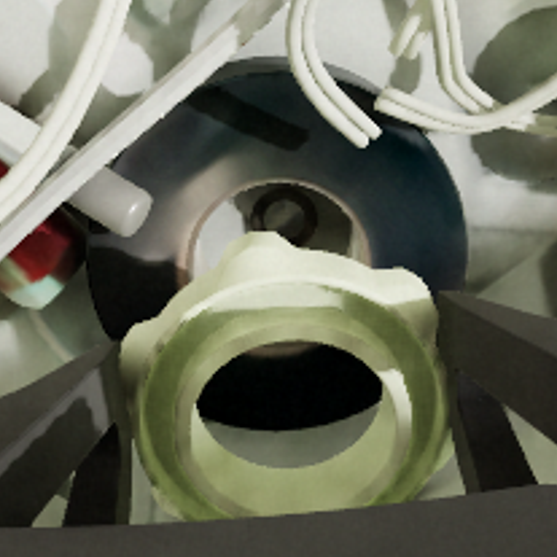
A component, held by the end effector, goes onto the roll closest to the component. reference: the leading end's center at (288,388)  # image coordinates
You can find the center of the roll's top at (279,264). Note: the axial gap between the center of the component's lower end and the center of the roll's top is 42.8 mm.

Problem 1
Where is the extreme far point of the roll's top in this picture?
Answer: (294,433)

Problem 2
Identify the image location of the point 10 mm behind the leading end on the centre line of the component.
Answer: (291,418)

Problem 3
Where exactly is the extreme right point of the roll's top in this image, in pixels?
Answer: (471,244)

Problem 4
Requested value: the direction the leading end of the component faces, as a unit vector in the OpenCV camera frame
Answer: [0.00, -0.20, 0.98]

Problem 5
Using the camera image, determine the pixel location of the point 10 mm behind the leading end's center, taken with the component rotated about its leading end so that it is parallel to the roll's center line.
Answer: (291,418)

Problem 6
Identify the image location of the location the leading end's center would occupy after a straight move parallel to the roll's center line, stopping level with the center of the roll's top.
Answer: (279,289)

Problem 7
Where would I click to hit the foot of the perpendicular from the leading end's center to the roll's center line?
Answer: (287,358)

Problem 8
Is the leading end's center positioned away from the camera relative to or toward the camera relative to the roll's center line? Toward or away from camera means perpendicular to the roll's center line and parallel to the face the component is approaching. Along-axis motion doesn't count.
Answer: away

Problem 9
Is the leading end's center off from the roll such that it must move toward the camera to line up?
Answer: yes
